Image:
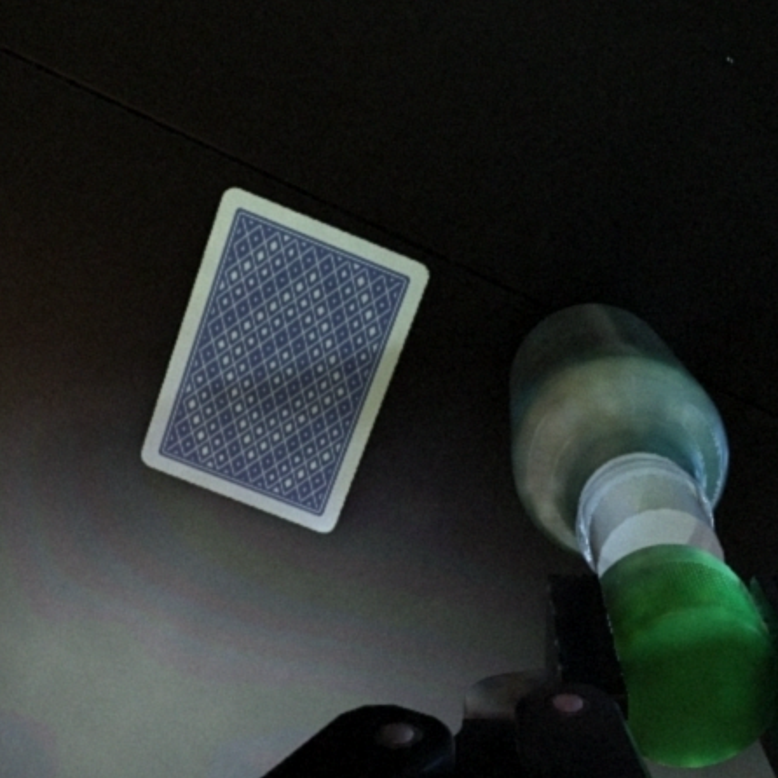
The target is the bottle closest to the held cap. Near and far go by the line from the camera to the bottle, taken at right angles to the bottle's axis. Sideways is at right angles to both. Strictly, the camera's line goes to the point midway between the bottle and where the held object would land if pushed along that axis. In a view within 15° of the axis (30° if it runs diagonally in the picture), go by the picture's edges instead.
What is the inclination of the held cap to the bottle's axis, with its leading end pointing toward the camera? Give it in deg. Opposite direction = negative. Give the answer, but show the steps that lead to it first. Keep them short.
Leading end at [665, 619]
20 mm back along its center line: [688, 681]
If it were straight, that would be at [685, 676]
The difference has a component of 6.3 px away from the camera
At about 6.67 px/mm, that's 6.3 / 6.67 = 0.9 mm
Its rear end leans asin(0.9 / 20) = 3° that way, so its leading end points toward the camera
Answer: 3

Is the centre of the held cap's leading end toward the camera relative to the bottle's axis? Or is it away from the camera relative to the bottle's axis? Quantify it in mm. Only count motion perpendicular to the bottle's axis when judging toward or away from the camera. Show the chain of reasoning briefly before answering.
Leading end at [665, 619], bottle at [660, 569]
Gap along the axis ≈ 14.0 mm
Pushed straight on, it lands at [654, 585]
Its miss has a component of 13.7 px away from the camera
Scale that way ≈ 5.68 px/mm
Offset = 13.7 / 5.68 = 2.4 mm
Answer: away, 2.4 mm
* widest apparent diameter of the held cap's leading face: 165 px
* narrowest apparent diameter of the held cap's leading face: 147 px
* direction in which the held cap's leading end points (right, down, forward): [-0.01, -0.33, 0.94]
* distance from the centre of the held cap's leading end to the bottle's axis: 3.1 mm
